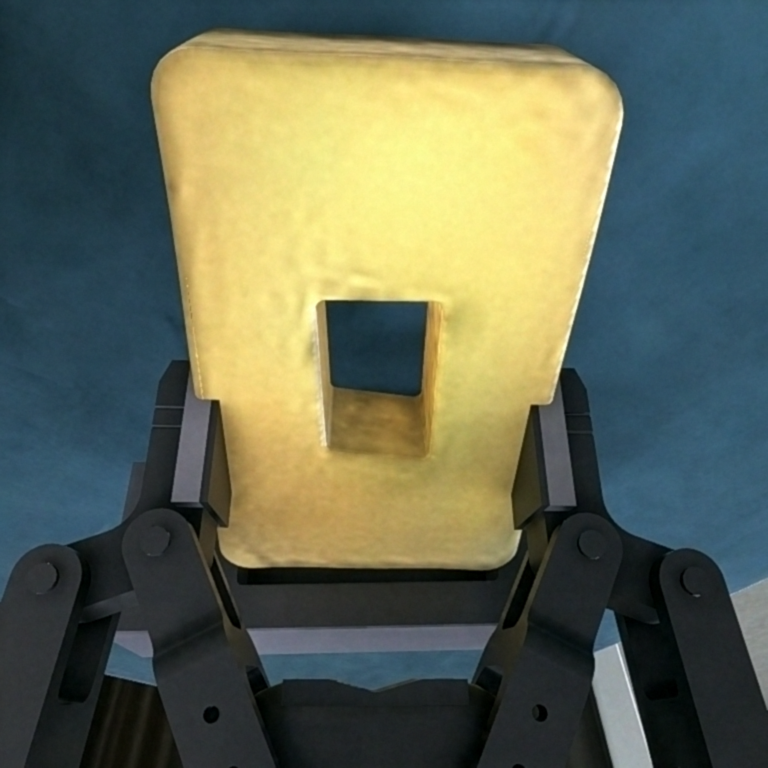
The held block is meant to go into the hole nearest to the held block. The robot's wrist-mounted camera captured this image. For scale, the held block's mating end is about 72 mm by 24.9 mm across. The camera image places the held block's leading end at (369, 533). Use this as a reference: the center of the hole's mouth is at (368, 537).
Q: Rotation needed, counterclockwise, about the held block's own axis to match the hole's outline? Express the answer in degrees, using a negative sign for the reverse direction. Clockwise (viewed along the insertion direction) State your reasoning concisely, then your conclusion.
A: Across its leading end, its midline runs from (244, 532) to (491, 534)
Matched to the hole, that would run from (243, 534) to (491, 533)
So it's rolled about 1° clockwise
Final answer: 1
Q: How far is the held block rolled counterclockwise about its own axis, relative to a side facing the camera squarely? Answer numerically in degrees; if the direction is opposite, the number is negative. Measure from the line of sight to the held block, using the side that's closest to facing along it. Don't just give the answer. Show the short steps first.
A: Across its leading end, its midline runs from (244, 532) to (491, 534)
Square to the camera, that would run from (245, 528) to (492, 538)
So it's rolled about 2° counterclockwise
Final answer: 2
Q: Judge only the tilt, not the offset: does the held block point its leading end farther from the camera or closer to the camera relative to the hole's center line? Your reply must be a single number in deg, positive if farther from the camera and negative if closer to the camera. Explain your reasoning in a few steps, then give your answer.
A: If it were straight, the held block would be seen about 18° from end-on
It's seen about 42° from end-on
Its rear end leans 42 - 18 = 24° farther from the camera, so its leading end points closer to the camera
Final answer: -24
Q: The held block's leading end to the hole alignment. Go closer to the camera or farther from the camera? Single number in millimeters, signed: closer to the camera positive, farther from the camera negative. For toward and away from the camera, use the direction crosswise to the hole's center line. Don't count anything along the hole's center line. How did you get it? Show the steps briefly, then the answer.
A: Leading end at (369, 533), hole at (368, 537)
Gap along the axis ≈ 16.4 mm
Pushed straight in, it lands at (367, 552)
Its miss has a component of 15.0 px closer to the camera
Scale that way ≈ 3.44 px/mm
Offset = 15.0 / 3.44 = 4.4 mm
Final answer: -4.4
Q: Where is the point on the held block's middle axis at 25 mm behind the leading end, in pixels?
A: (372, 462)
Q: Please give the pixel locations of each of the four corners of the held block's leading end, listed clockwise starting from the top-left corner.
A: (251, 498), (484, 500), (499, 572), (236, 571)
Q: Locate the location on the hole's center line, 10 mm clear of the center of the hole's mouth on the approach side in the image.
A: (369, 525)
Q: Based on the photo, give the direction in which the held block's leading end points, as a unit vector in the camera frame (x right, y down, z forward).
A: [-0.04, 0.82, 0.57]
